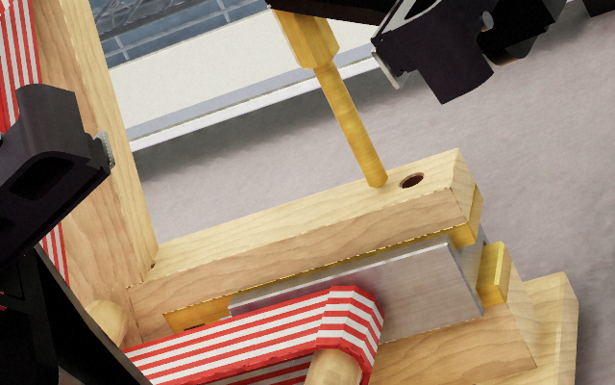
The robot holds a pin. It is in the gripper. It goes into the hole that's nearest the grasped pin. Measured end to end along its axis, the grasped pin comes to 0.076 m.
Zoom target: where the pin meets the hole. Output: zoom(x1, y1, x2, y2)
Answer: zoom(280, 80, 440, 240)
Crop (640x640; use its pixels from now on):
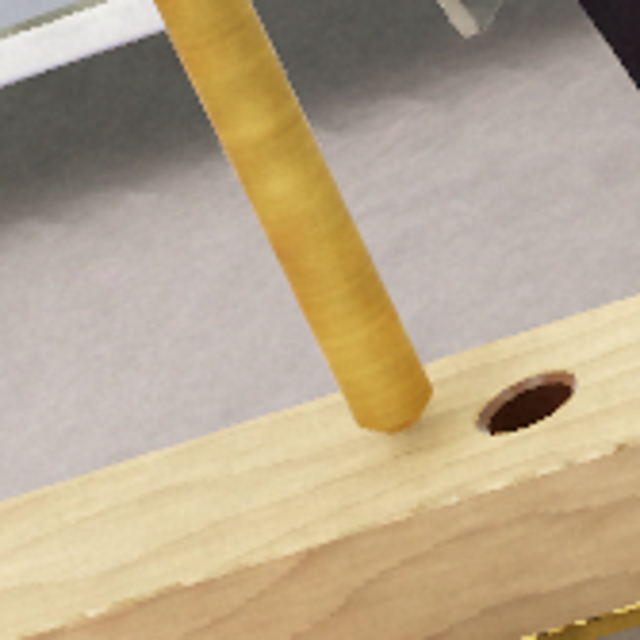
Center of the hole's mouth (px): (525, 401)
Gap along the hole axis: 2 mm
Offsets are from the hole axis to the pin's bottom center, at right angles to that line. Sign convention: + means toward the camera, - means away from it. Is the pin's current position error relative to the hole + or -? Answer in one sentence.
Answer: The error is -.
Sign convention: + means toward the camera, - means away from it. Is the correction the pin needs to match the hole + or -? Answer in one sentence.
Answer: The correction is +.
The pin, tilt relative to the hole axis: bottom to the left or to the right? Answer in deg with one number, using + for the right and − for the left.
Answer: -1
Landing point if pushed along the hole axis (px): (411, 440)
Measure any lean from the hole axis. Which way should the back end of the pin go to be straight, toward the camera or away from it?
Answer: Away from the camera, by 3°.
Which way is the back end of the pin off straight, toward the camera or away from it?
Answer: Toward the camera, by 3°.
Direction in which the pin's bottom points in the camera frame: [0.41, 0.80, 0.45]
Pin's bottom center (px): (401, 420)
